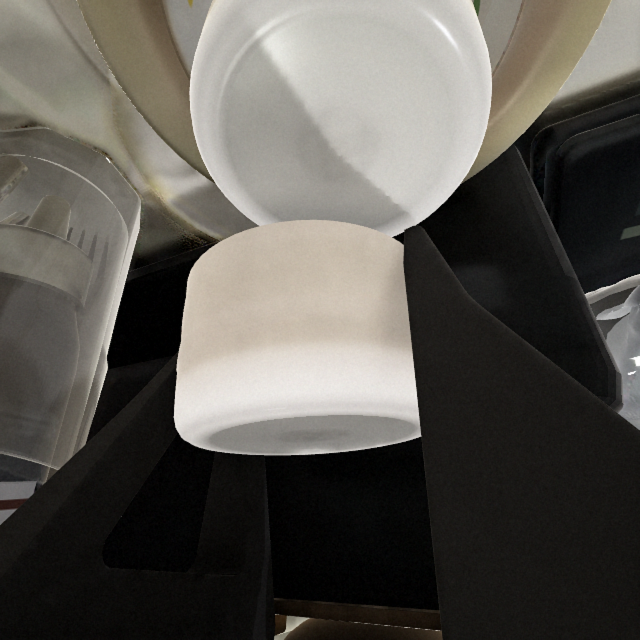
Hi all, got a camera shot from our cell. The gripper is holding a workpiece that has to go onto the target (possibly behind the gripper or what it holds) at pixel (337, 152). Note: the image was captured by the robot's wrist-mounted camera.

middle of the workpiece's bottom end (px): (307, 299)
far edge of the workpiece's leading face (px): (307, 344)
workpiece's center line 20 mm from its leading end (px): (311, 380)
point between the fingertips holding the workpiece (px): (316, 289)
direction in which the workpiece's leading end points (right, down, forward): [-0.06, -0.89, 0.46]
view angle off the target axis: 32.5°
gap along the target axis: 9 mm
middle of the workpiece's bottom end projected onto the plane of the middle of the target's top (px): (308, 269)
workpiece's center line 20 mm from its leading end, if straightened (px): (302, 377)
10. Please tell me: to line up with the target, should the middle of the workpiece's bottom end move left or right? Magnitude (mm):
right, 5 mm
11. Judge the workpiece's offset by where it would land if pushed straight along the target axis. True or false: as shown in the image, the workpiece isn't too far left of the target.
False
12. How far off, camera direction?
32 mm too far from the camera.
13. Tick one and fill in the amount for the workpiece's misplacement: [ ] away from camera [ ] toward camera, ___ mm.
Away from camera, 32 mm
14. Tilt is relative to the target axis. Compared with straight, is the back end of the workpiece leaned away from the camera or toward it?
Away from the camera
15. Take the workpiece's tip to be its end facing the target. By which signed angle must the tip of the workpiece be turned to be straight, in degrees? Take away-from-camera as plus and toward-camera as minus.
+5.7°
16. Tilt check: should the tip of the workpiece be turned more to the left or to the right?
right
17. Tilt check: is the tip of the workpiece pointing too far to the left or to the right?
left
